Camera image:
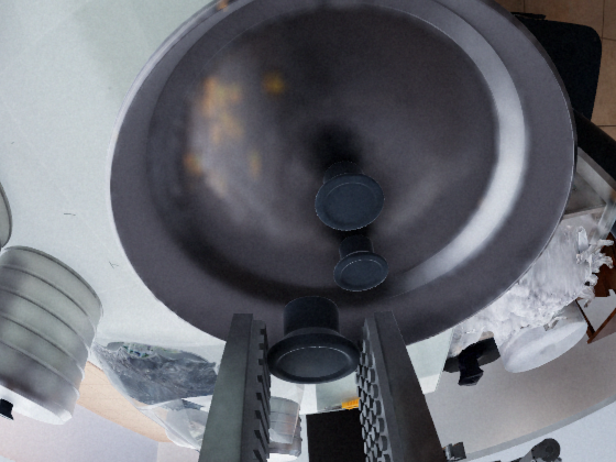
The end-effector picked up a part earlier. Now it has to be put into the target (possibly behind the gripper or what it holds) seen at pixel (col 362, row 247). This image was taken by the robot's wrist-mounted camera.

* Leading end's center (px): (310, 313)
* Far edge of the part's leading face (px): (314, 328)
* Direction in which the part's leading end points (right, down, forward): [-0.05, -0.71, 0.71]
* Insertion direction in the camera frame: [-0.07, -0.74, 0.67]
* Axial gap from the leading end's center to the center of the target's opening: 17.8 mm
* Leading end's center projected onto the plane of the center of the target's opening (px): (307, 267)

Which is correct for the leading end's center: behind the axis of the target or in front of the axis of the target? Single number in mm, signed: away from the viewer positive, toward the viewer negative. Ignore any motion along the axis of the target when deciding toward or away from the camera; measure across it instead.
5.0

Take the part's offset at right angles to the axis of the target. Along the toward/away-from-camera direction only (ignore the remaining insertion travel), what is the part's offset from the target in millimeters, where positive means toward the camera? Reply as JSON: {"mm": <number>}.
{"mm": -5.0}

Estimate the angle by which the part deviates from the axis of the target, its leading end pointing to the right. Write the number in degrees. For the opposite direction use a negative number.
1

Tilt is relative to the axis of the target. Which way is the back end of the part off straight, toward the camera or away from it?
Toward the camera, by 3°.

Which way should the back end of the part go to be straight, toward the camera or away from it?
Away from the camera, by 3°.
